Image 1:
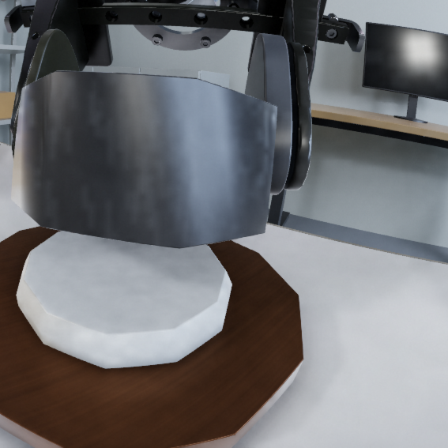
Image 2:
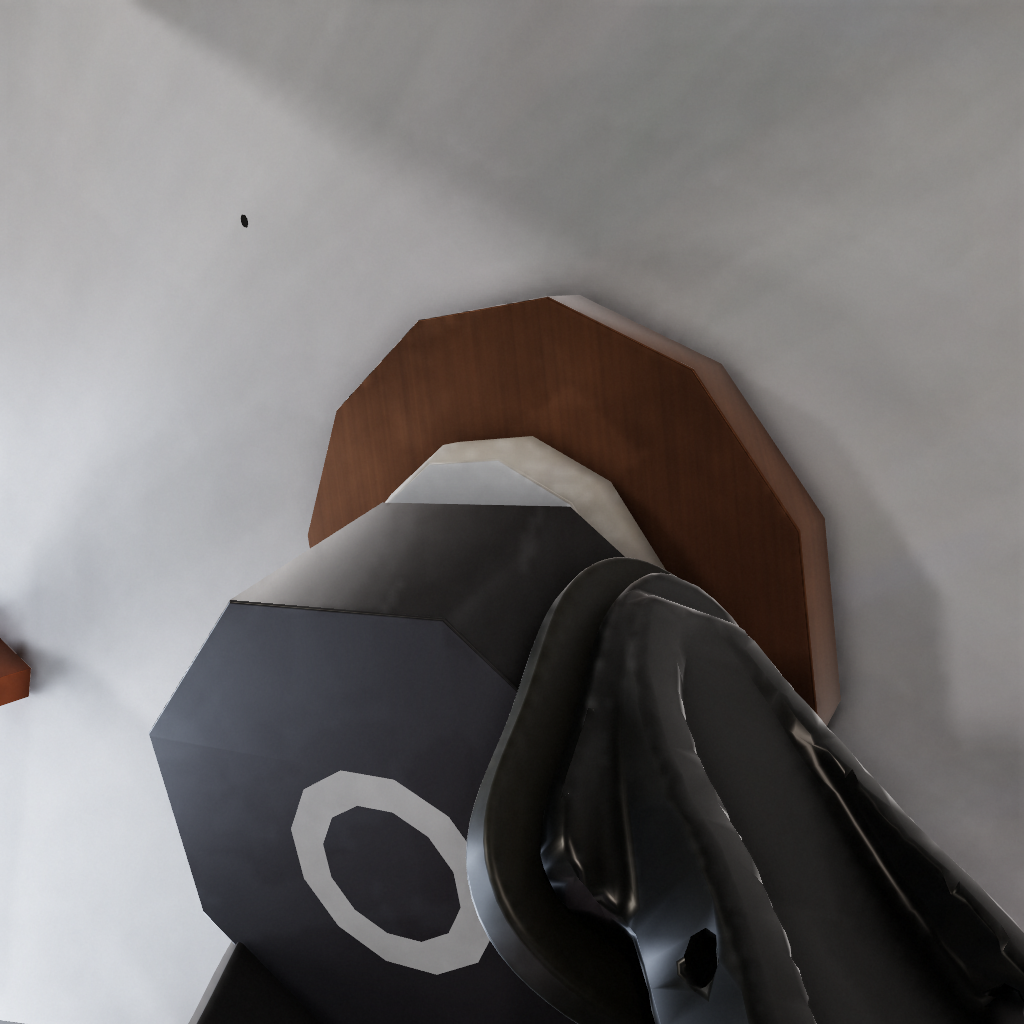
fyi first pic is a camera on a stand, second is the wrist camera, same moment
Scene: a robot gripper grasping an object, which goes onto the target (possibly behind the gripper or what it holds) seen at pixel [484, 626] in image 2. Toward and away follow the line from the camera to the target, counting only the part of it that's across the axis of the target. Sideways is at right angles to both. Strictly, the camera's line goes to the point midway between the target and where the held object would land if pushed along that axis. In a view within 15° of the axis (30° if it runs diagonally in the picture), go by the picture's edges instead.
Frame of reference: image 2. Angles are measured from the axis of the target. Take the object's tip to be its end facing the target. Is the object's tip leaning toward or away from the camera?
It's leaning away from the camera.

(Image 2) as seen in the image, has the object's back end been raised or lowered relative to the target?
it's been lowered.

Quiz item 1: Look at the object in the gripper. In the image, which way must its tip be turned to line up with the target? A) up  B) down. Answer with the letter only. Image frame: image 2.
B

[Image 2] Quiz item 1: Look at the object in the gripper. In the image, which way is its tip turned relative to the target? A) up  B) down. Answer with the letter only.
A

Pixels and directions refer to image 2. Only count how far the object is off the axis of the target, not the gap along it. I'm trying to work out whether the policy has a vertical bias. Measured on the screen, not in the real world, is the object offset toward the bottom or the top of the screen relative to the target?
Bottom

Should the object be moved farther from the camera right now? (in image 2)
Yes

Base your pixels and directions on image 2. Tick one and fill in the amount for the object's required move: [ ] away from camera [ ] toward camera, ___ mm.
Away from camera, 3.5 mm

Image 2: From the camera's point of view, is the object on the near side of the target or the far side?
The near side.
